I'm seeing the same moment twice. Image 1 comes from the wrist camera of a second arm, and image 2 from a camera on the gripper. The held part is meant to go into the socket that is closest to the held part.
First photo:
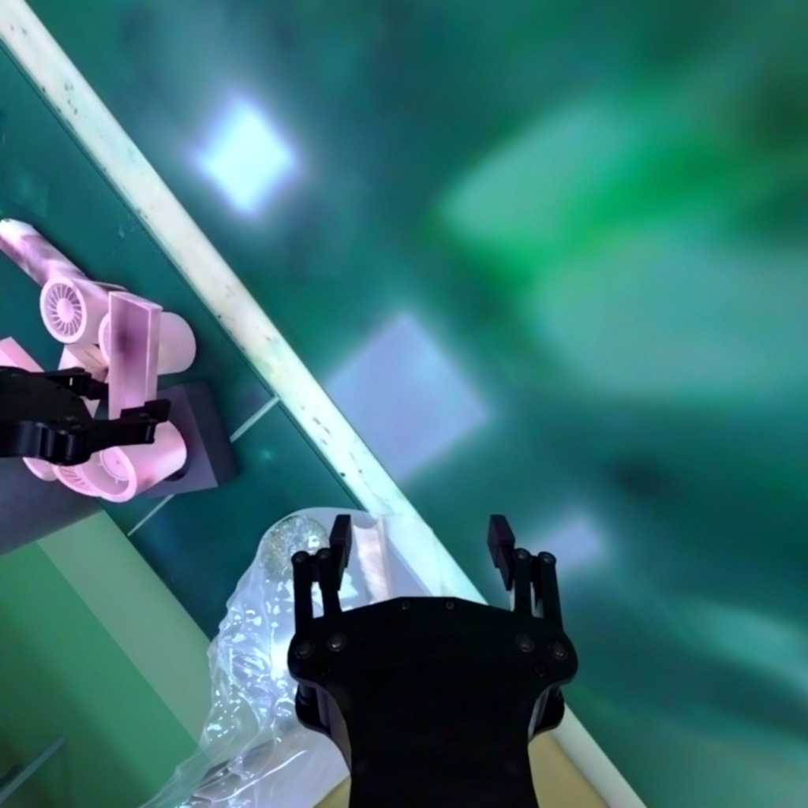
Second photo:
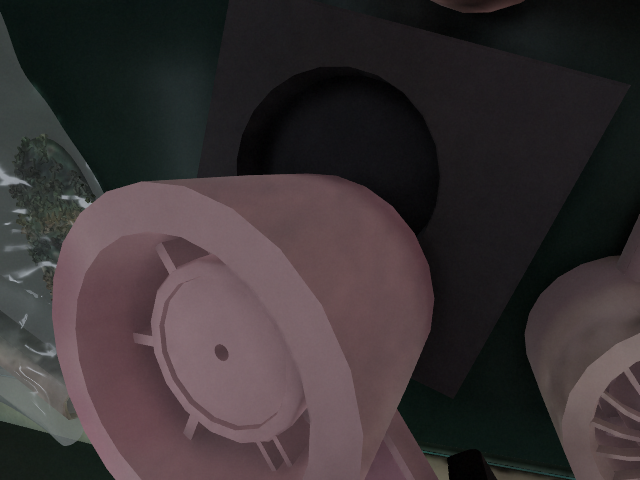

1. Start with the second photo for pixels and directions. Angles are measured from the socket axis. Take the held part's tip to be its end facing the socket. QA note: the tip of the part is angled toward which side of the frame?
Right
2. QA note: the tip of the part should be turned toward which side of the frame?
Left
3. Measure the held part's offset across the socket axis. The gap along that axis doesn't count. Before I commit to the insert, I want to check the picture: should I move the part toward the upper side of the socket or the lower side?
Move it toward the upper side in the picture.
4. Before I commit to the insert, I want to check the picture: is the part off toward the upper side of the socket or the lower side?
It's off toward the lower side in the picture.
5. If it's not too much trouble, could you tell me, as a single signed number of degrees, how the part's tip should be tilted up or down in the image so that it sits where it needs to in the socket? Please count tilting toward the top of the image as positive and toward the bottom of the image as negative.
+3°
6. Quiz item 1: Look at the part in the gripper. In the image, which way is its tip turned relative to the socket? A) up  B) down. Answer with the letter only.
B
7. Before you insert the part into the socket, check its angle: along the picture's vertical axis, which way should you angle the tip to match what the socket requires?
Up
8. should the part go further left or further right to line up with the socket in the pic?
further left
